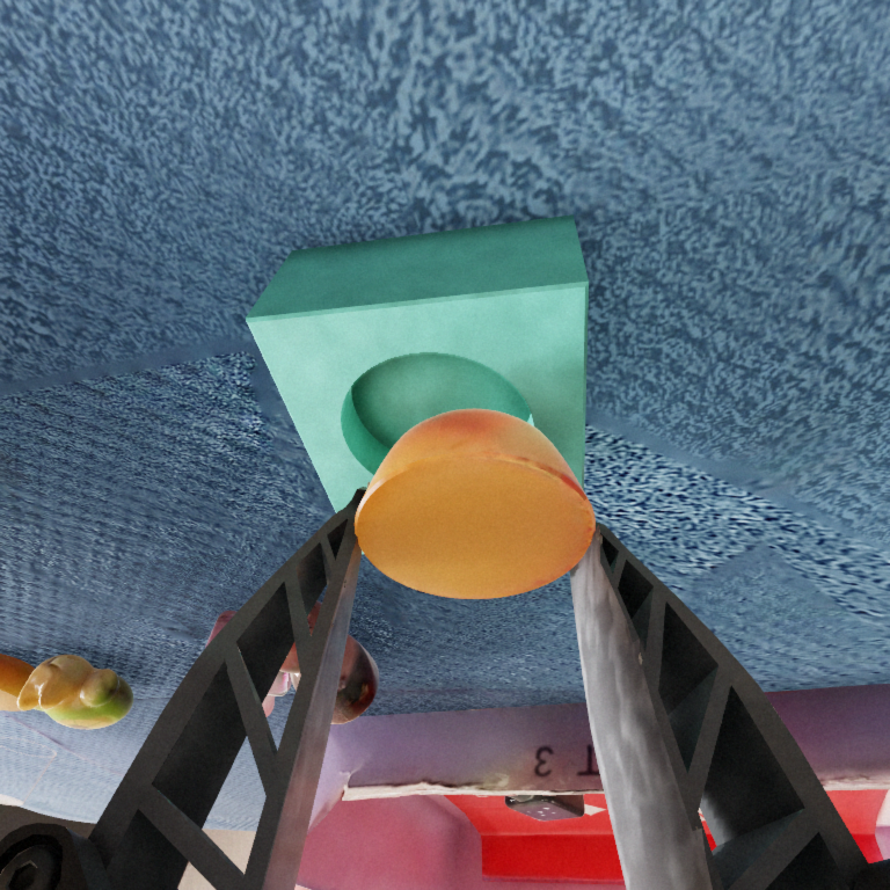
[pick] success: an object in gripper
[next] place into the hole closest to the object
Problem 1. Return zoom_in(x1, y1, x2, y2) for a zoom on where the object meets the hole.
zoom_in(230, 290, 640, 700)
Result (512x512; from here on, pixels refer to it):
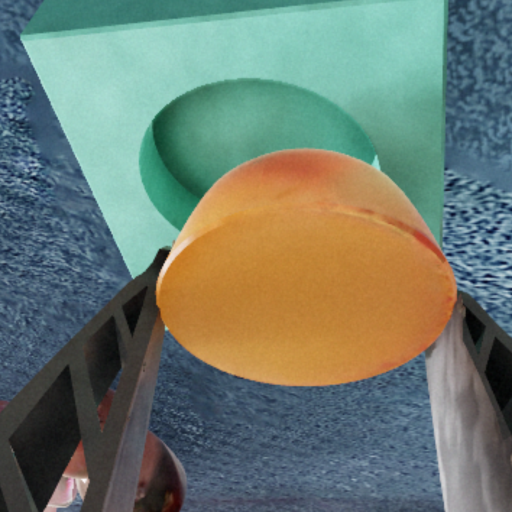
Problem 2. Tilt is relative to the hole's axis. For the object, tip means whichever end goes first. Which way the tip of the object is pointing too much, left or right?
It points too much to the left.
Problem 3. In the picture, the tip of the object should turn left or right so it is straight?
right
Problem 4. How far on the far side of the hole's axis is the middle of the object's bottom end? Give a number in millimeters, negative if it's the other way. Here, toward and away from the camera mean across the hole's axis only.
0.7
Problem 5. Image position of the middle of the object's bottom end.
(303, 221)
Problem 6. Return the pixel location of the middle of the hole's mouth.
(258, 179)
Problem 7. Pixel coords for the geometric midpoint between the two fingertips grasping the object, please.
(303, 223)
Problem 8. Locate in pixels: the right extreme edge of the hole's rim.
(378, 192)
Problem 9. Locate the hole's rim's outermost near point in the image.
(265, 79)
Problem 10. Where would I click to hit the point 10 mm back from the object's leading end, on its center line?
(304, 272)
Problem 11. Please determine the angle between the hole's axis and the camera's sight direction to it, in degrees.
43
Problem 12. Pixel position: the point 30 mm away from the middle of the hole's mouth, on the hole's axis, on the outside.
(235, 338)
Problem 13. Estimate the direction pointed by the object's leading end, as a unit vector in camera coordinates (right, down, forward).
[0.02, -0.70, 0.72]
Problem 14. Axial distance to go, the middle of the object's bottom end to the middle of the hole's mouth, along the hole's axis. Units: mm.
7.4 mm
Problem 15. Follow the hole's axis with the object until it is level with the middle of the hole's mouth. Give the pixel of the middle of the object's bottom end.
(305, 187)
